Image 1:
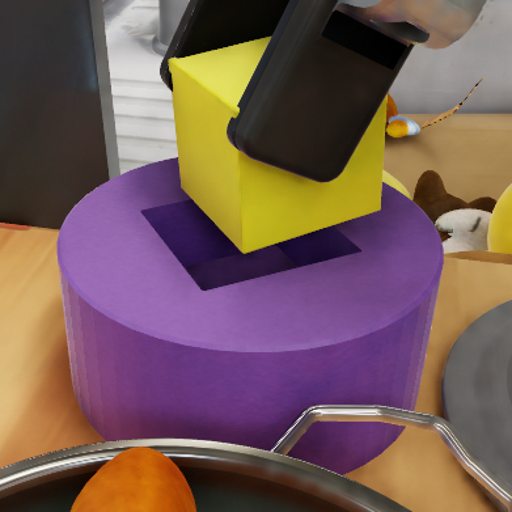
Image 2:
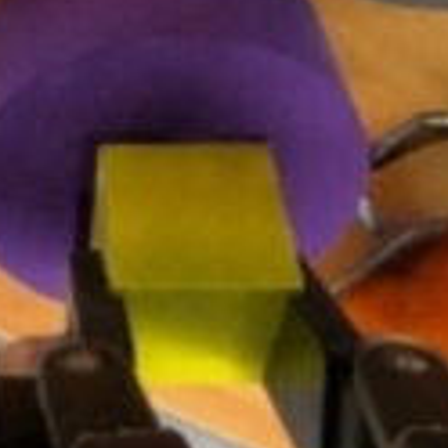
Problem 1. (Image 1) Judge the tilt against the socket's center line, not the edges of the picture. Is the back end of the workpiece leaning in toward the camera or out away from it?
toward
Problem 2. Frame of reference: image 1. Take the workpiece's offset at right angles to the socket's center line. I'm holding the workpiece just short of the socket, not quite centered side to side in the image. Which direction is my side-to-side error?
Rightward.
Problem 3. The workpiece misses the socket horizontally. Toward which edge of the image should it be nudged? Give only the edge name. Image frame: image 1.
left
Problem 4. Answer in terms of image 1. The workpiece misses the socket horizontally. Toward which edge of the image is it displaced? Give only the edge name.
right
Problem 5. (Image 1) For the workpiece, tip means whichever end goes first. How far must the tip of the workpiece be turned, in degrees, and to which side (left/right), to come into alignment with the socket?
4 degrees, left
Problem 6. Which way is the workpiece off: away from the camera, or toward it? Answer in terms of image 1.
away
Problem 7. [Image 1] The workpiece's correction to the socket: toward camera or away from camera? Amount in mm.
Toward camera, 2.8 mm.
